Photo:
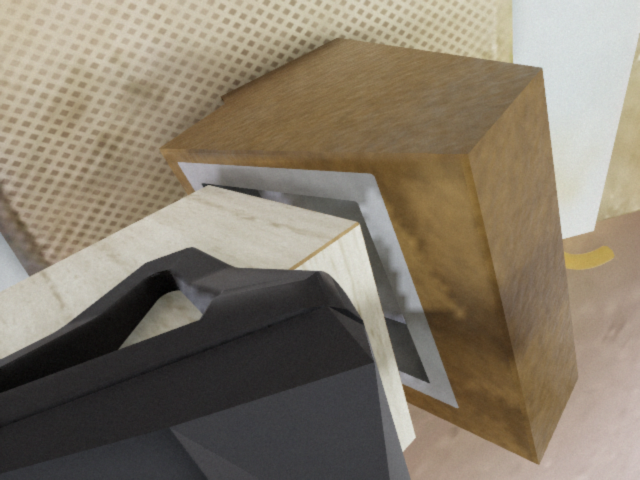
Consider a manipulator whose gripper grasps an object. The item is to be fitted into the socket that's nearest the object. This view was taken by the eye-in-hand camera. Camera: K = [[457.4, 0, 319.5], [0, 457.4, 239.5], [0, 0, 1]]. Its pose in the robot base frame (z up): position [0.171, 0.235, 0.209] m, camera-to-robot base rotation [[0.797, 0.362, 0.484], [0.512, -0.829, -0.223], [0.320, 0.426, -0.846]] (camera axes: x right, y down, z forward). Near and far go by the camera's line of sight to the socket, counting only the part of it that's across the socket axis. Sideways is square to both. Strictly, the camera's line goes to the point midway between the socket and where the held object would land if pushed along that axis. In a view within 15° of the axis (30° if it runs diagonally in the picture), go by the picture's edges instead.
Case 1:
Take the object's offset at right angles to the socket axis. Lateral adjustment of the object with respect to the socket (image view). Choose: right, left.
Left
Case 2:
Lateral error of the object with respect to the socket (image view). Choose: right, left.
Right
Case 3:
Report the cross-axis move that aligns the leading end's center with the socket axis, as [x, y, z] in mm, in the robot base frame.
[0.3, -6.7, -10.0]
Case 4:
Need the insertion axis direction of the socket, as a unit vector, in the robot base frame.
[0.50, 0.73, -0.47]
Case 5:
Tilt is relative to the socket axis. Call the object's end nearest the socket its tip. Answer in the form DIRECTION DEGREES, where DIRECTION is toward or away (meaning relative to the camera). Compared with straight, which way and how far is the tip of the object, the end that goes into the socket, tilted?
away 1.5
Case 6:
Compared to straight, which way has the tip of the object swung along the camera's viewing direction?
Away from the camera
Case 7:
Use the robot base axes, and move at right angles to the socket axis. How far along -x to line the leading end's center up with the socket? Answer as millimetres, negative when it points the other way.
-0.3
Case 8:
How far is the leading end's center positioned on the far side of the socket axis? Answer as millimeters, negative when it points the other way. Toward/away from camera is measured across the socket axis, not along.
-11.3
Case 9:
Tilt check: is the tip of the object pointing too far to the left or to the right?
right
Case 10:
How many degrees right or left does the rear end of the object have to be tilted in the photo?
9.8° right.
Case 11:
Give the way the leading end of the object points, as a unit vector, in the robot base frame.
[0.63, 0.67, -0.39]
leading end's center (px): (305, 301)
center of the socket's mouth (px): (310, 279)
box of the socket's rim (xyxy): [200, 182, 430, 384]
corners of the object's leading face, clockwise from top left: (209, 184), (360, 221), (417, 437), (276, 344)
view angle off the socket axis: 65.7°
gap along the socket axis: 12.9 mm
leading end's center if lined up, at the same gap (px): (289, 301)
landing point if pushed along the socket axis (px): (327, 277)
